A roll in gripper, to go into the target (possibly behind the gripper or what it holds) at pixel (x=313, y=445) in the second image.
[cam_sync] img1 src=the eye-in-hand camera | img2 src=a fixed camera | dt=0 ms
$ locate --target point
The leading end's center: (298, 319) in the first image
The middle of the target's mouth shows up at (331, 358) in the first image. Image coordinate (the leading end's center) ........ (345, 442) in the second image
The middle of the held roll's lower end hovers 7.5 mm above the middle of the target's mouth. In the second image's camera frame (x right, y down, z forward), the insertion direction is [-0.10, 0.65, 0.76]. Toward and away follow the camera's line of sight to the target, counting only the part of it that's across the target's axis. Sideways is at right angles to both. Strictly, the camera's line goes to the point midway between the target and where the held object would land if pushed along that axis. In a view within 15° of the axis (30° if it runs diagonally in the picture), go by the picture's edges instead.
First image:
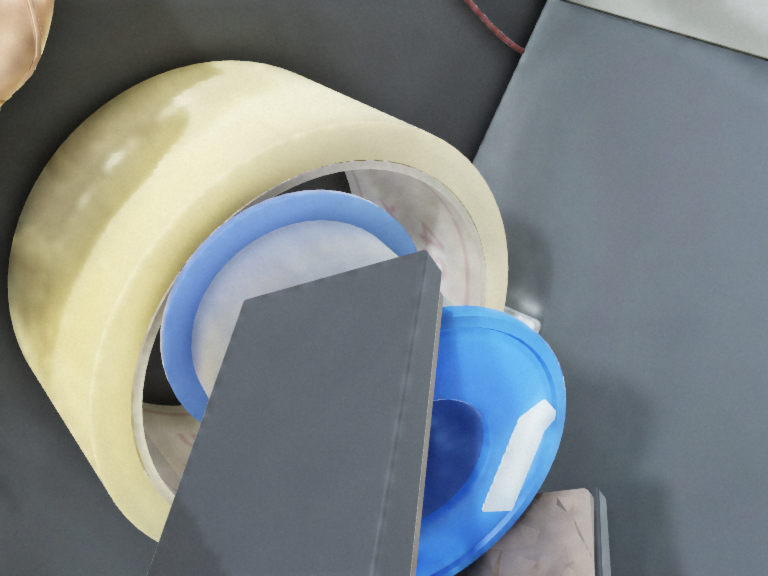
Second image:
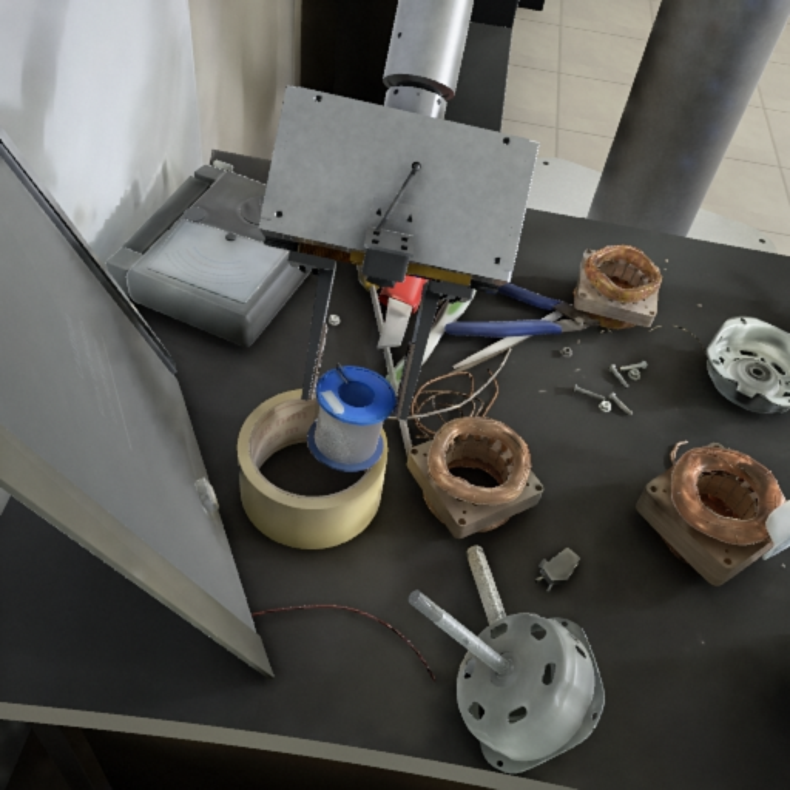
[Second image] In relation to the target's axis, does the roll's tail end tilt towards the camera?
No
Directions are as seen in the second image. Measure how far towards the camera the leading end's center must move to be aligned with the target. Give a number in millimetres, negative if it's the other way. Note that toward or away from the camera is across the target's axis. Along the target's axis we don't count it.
-2
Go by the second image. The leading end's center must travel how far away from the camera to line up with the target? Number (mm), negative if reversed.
2
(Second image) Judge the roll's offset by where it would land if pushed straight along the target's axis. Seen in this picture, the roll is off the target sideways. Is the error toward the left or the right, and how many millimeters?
Toward the right, 20 mm
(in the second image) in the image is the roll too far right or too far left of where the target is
too far right
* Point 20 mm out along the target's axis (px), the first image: (389, 409)
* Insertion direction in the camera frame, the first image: [-0.58, -0.41, 0.70]
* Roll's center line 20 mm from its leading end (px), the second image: (350, 421)
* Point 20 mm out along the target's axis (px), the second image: (314, 426)
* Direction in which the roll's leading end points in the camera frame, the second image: [-0.20, 0.71, 0.67]
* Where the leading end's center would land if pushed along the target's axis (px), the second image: (344, 449)
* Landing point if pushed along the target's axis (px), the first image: (277, 302)
